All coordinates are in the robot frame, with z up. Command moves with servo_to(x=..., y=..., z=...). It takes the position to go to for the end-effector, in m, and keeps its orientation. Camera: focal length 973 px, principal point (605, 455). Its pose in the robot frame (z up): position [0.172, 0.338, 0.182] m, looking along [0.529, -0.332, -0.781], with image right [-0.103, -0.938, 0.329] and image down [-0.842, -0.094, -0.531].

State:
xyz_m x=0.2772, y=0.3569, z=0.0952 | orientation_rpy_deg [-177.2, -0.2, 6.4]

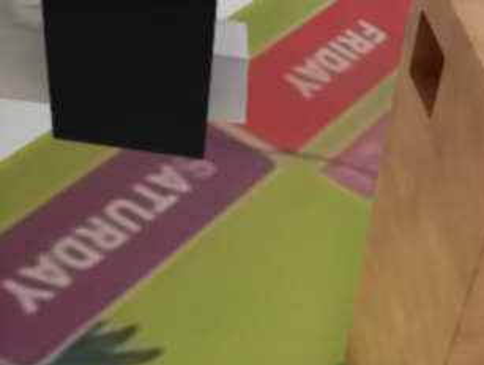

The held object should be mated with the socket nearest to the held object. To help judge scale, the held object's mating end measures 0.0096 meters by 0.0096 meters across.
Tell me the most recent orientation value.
[-177.2, -0.2, 6.4]
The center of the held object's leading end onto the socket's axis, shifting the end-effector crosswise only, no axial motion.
servo_to(x=0.2802, y=0.3578, z=0.0948)
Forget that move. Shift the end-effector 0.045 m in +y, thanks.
servo_to(x=0.2772, y=0.4019, z=0.0952)
